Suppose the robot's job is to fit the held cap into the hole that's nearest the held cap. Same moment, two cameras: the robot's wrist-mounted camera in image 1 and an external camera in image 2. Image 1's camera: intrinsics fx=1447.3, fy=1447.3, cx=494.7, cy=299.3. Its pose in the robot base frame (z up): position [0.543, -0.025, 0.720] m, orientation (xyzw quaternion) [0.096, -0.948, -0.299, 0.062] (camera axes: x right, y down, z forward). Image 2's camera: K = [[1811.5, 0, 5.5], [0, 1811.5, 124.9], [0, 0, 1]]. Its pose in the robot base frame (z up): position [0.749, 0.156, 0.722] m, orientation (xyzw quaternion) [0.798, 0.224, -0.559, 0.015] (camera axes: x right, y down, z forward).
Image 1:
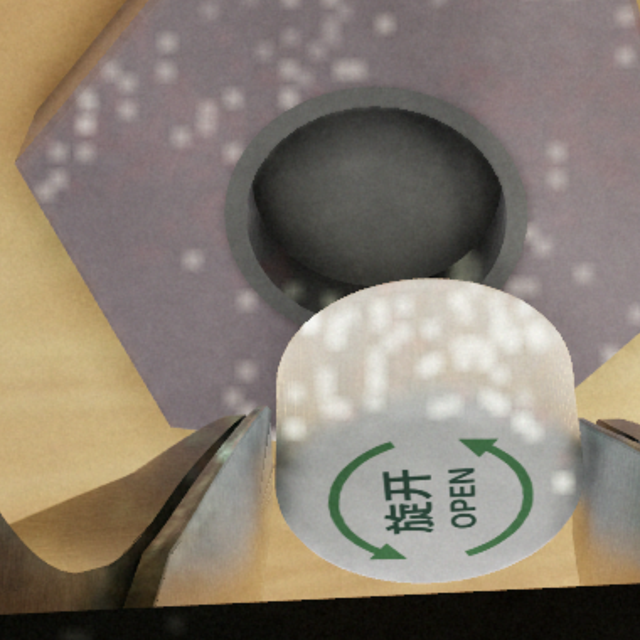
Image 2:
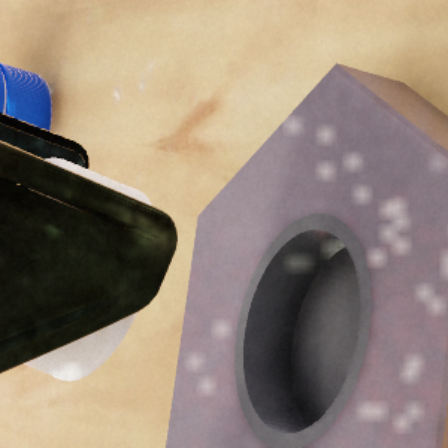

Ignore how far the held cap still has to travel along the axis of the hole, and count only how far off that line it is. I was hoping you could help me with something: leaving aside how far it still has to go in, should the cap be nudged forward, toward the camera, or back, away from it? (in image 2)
forward

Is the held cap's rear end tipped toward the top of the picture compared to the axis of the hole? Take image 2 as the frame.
yes
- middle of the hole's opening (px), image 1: x=377, y=222
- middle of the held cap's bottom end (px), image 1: x=425, y=384
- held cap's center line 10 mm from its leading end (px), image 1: x=429, y=459
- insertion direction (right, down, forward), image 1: [-0.06, -0.58, 0.81]
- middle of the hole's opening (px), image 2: x=299, y=330
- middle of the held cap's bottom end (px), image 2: x=98, y=284
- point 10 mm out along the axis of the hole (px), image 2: x=243, y=318
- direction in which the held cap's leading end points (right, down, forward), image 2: [0.85, 0.37, 0.37]
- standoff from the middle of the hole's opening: 32.4 mm
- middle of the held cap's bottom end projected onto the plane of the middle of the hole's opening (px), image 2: x=281, y=324
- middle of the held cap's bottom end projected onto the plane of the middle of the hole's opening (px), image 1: x=420, y=217

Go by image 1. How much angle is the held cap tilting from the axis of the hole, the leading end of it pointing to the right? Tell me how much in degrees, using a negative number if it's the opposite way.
-1
